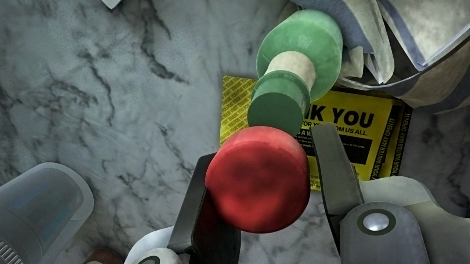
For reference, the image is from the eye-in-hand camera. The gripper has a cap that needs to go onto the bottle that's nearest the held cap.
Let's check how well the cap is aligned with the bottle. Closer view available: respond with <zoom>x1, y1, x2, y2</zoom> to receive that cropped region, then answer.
<zoom>160, 30, 370, 240</zoom>
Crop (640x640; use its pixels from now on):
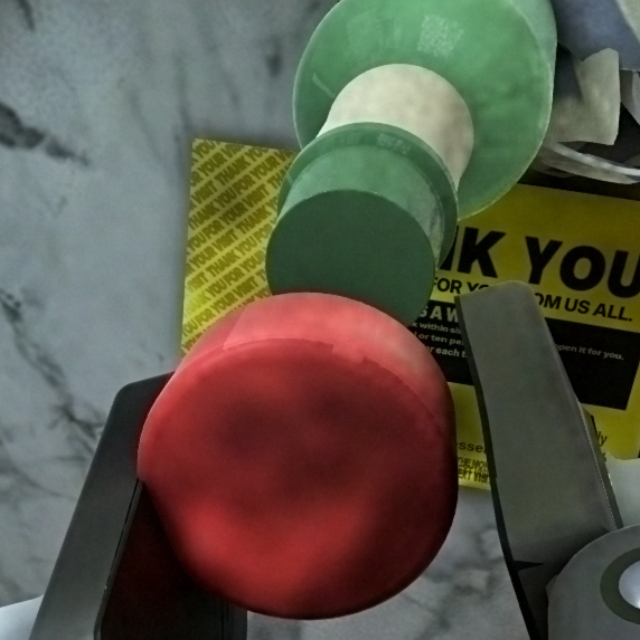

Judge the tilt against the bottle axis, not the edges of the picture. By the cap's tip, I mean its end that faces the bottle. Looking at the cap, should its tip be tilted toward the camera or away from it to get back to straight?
toward

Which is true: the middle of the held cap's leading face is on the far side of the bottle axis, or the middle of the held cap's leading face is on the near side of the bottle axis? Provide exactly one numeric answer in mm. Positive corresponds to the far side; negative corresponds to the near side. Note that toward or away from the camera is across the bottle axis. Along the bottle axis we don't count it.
0.1
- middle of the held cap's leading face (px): [309, 424]
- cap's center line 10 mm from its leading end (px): [296, 473]
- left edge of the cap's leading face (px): [173, 385]
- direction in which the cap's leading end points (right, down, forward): [0.18, -0.30, 0.94]
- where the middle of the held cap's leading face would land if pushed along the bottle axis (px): [351, 272]
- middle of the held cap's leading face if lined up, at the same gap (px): [305, 422]
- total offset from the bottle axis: 0.4 mm
